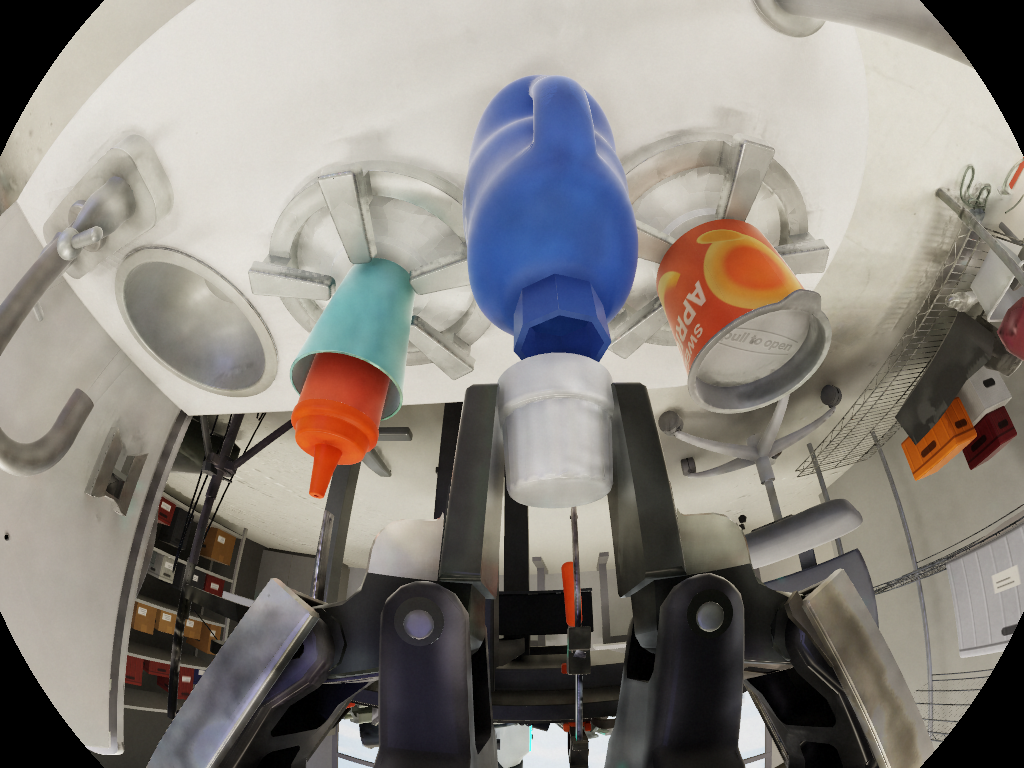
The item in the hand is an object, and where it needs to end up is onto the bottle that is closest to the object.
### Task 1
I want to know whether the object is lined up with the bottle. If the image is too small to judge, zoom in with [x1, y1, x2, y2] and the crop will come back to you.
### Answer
[400, 240, 690, 530]
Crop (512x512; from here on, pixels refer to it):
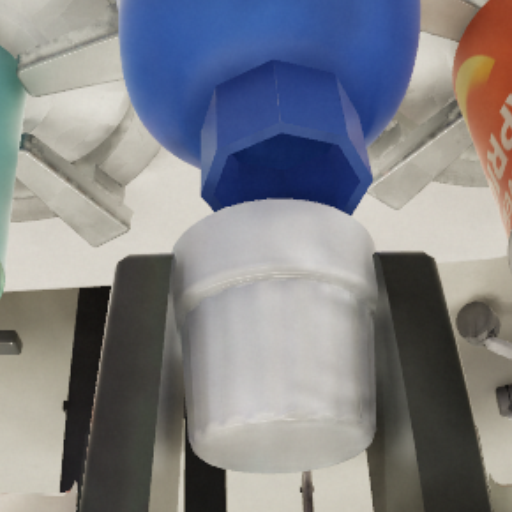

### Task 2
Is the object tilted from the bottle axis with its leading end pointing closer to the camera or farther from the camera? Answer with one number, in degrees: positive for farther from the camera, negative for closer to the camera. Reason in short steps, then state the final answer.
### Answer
If it were straight, the object would be seen about 53° from end-on
It's seen about 56° from end-on
Its rear end leans 56 - 53 = 3° farther from the camera, so its leading end points closer to the camera
Answer: -3

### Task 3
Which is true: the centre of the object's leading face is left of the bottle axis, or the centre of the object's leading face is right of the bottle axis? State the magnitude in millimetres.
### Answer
2.5 mm left

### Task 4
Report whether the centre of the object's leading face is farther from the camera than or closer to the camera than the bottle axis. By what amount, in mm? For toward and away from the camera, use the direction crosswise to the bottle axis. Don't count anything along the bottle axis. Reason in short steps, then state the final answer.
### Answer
Leading end at x=272, y=261, bottle at x=287, y=188
Gap along the axis ≈ 3.6 mm
Pushed straight on, it lands at x=271, y=238
Its miss has a component of 47.8 px farther from the camera
Scale that way ≈ 5.53 px/mm
Offset = 47.8 / 5.53 = 8.6 mm
Answer: 8.6 mm farther

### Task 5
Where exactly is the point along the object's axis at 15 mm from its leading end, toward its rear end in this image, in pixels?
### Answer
x=278, y=376

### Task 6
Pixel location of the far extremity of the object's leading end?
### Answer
x=278, y=313

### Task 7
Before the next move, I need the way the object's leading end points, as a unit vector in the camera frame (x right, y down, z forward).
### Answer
[0.01, -0.82, 0.57]

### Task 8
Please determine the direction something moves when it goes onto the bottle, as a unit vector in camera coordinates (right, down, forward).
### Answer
[0.00, -0.79, 0.61]

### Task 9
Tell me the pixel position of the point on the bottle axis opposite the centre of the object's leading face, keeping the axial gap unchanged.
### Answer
x=290, y=212

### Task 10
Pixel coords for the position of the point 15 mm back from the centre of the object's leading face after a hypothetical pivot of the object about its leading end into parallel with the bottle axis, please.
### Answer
x=280, y=373
